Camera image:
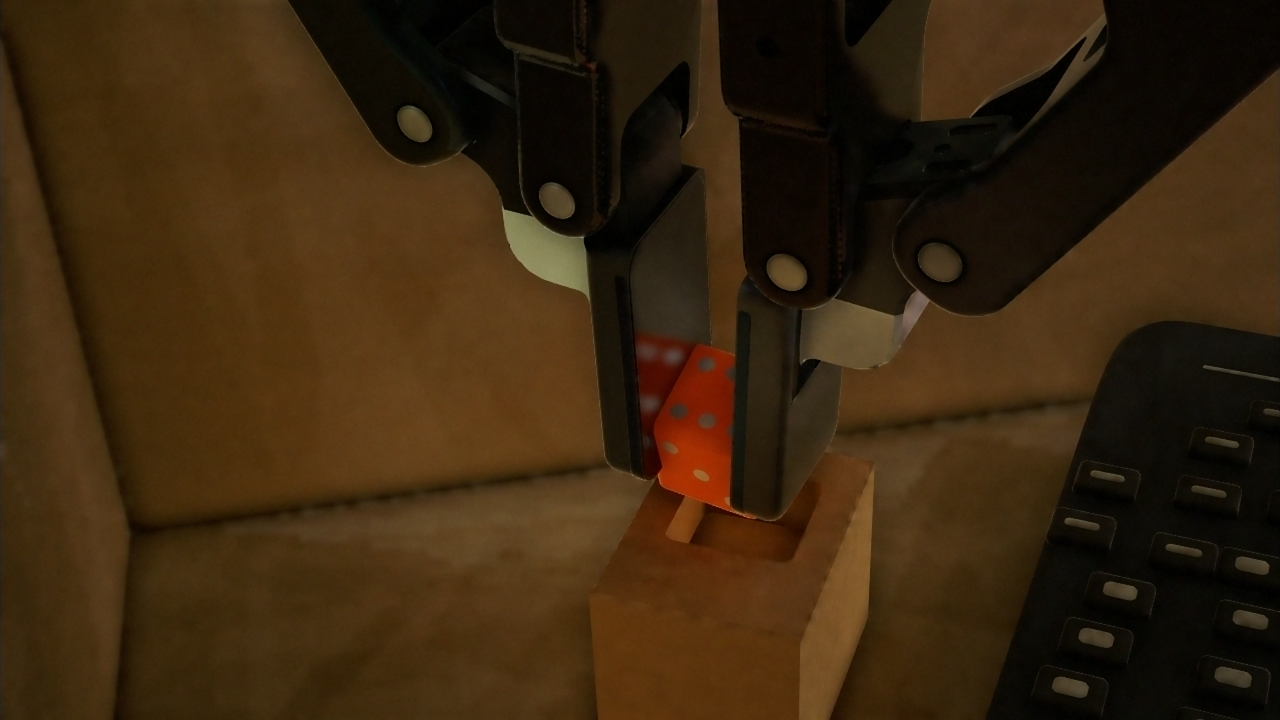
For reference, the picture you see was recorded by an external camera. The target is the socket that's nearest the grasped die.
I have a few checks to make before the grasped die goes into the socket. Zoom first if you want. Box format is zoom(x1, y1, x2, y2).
zoom(570, 320, 860, 610)
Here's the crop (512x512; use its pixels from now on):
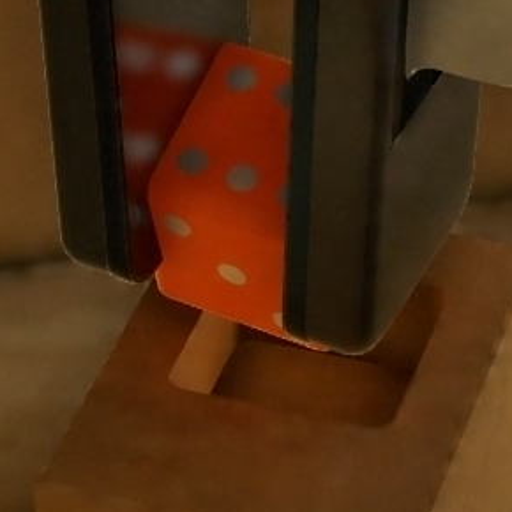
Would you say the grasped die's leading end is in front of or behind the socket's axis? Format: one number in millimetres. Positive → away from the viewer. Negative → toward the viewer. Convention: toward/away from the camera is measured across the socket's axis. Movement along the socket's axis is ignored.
+5
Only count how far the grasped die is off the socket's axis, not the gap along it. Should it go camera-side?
Yes.
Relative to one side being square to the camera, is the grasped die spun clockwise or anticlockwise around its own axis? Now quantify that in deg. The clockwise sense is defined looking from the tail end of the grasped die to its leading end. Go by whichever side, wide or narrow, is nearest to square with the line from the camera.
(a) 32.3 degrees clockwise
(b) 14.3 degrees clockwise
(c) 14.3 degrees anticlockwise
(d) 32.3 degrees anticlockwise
a
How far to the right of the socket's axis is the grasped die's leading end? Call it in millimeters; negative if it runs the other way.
-2
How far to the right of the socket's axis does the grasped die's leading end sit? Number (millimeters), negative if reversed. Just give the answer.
-2
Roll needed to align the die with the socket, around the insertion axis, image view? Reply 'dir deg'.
ccw 8.4
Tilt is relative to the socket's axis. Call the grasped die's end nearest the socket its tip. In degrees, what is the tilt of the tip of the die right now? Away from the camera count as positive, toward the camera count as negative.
+17.2°
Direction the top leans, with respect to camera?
Toward the camera.
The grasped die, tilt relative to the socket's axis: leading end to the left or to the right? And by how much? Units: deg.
right, 4.4 degrees
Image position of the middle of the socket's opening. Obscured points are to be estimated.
(310, 336)
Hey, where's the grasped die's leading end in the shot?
(284, 254)
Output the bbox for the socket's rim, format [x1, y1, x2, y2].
[163, 247, 452, 431]
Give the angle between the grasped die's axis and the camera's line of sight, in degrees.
35.0 degrees
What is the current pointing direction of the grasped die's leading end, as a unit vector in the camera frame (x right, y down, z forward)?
[0.13, 0.61, 0.78]
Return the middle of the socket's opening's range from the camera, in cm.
24.6 cm
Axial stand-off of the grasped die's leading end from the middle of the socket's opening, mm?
4 mm
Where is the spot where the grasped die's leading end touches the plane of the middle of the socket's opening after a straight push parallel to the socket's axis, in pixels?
(285, 296)
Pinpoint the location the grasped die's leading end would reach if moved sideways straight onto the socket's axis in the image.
(309, 293)
